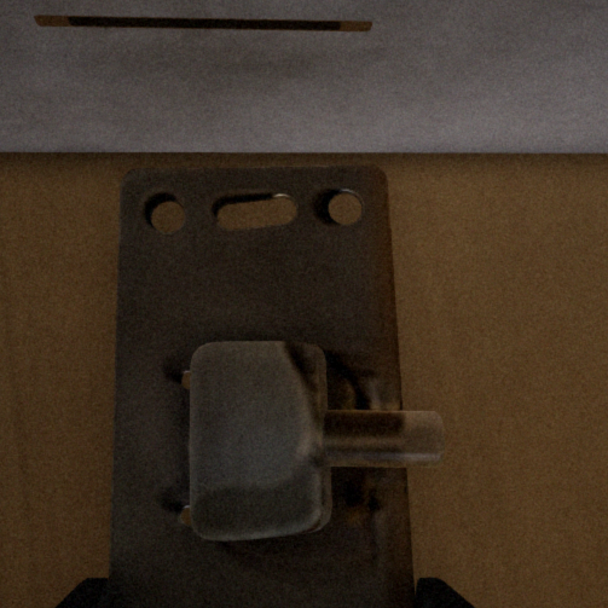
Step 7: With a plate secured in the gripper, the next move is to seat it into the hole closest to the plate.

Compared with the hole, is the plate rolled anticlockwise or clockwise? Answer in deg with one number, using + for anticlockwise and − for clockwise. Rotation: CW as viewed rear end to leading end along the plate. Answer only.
+6
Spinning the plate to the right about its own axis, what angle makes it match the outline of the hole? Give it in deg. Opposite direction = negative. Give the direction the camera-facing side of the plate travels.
+6
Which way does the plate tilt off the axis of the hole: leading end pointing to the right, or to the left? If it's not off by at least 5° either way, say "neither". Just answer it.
neither
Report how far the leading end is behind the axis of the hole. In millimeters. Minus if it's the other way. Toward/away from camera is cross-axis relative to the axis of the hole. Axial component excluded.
+3.5
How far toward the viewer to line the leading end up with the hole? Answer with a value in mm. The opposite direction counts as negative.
+3.5
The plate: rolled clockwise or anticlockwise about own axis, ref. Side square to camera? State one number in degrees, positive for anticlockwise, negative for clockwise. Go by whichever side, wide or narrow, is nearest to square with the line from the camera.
+4
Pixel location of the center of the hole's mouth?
[207, 23]
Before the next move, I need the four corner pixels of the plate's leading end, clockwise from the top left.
[121, 168], [381, 158], [380, 162], [124, 171]
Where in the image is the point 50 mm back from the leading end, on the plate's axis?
[260, 526]
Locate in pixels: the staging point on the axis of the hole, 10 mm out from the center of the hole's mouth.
[207, 86]
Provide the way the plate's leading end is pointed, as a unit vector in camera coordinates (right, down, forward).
[-0.04, -0.97, 0.26]
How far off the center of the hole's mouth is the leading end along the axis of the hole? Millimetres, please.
20.9 mm
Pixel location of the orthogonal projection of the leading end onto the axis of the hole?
[207, 157]
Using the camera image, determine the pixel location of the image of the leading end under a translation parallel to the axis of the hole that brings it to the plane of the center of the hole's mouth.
[249, 35]
